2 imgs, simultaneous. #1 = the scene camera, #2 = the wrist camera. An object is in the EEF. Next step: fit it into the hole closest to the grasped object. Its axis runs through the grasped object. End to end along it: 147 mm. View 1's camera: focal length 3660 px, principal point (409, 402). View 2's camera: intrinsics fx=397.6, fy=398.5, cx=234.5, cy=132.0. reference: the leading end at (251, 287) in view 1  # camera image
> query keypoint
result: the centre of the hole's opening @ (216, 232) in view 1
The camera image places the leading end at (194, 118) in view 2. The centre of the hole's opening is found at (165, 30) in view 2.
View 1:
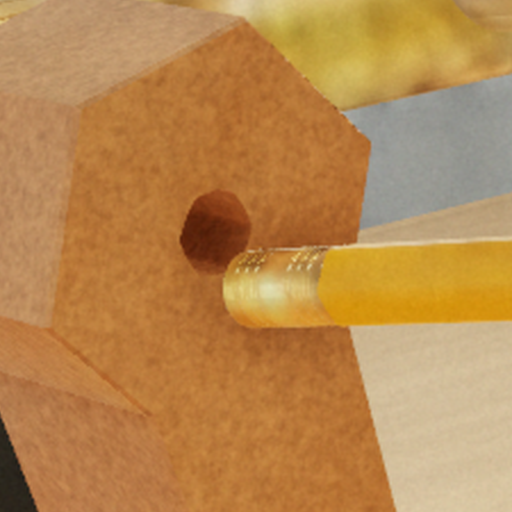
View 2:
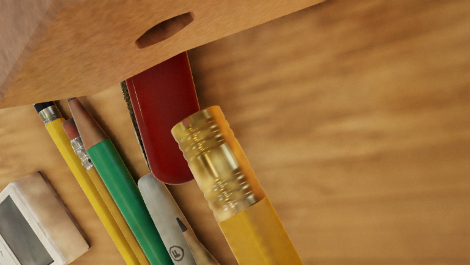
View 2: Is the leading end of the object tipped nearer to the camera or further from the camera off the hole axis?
further
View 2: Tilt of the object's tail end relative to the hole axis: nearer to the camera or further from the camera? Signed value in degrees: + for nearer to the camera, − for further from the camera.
11
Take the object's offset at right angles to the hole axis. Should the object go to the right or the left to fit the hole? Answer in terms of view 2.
It should go to the right.
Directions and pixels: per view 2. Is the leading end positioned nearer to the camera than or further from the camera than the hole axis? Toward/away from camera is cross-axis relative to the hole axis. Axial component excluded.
further
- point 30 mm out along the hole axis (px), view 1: (416, 280)
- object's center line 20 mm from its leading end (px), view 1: (398, 281)
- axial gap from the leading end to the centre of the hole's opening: 10.9 mm
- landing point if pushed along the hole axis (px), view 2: (154, 46)
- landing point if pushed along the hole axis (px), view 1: (182, 269)
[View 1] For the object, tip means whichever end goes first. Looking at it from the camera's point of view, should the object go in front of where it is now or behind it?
behind
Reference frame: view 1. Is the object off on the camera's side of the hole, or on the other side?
the camera's side
